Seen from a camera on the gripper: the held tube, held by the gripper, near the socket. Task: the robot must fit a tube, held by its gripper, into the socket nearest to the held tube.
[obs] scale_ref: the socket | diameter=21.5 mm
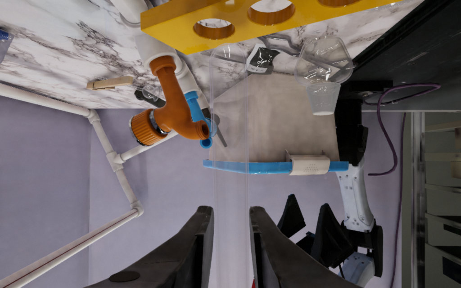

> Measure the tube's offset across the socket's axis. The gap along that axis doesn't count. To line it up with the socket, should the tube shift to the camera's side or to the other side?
the other side
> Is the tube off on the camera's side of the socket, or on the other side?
the camera's side
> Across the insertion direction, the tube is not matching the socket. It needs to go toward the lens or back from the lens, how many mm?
Back from the lens, 5.3 mm.
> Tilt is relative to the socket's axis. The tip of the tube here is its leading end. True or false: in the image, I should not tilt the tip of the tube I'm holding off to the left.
True
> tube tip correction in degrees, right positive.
2
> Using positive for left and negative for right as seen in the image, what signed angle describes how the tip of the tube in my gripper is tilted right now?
2°
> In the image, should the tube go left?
Yes
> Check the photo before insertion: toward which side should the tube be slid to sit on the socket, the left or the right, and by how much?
The left, 7.1 mm
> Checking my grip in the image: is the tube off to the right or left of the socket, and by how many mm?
Right, 7.1 mm
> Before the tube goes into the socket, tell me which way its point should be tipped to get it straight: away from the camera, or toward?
Away
